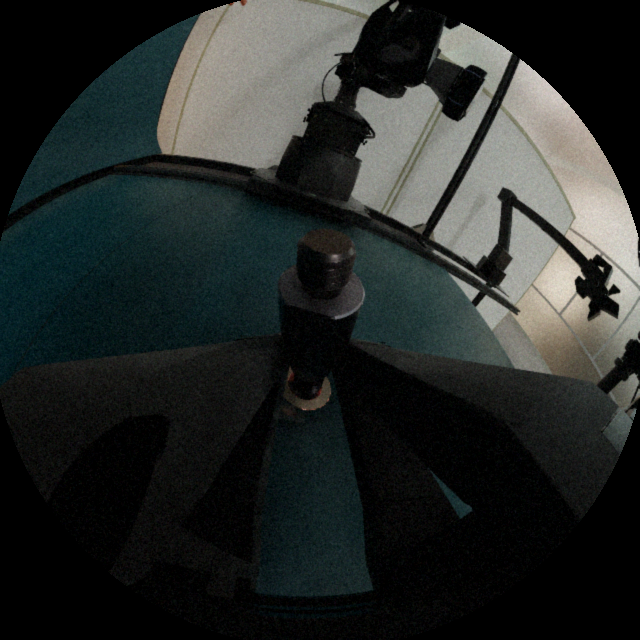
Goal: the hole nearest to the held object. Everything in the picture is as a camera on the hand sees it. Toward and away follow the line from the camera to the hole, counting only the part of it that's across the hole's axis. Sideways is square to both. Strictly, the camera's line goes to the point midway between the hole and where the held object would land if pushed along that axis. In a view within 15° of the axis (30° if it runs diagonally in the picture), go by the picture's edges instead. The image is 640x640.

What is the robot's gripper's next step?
Tilt the held object's top 10° right and 15° to the far side, pivoting on its bottom. Shift the held object 2 mm to the far side. Then push it straight in.
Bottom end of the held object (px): [308, 383]
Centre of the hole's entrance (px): [305, 384]
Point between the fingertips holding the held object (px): [311, 344]
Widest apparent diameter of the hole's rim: 35 px
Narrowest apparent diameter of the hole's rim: 28 px
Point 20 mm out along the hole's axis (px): [321, 358]
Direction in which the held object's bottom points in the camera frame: [-0.10, 0.63, 0.77]
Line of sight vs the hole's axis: 36°
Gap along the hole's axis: 5 mm
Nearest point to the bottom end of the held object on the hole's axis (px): [308, 379]
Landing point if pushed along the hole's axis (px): [305, 388]
